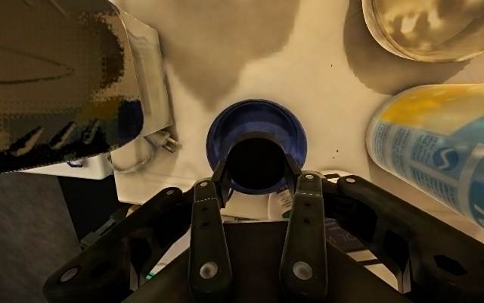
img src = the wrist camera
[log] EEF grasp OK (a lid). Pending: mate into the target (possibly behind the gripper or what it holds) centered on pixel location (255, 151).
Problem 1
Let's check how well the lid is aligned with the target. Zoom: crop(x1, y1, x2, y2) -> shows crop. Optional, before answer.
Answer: crop(160, 60, 340, 240)
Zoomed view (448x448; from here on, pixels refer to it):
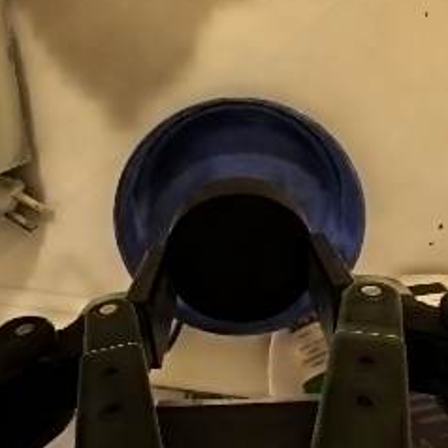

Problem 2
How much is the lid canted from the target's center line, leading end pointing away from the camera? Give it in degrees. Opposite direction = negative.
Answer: -8

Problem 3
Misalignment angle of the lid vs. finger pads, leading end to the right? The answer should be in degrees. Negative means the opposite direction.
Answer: 0

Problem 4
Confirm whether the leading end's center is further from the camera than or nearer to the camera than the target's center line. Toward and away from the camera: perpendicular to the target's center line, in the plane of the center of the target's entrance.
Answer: Nearer

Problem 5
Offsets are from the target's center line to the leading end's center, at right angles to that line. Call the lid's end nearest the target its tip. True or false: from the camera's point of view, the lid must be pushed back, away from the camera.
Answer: True

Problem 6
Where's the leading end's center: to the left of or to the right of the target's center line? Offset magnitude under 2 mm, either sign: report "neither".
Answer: neither

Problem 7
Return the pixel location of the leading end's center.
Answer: [238, 241]

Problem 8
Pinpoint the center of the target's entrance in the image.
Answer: [236, 228]

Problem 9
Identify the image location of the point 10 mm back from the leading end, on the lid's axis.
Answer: [239, 256]

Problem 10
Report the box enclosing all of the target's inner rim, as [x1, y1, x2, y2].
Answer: [116, 101, 361, 333]

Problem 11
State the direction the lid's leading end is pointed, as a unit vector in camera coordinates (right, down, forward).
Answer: [0.07, -0.45, 0.89]

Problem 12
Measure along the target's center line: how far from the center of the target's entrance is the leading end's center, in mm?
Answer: 30 mm

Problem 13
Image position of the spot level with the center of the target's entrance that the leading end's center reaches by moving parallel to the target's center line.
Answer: [238, 216]

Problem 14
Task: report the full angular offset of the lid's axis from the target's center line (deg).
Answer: 8
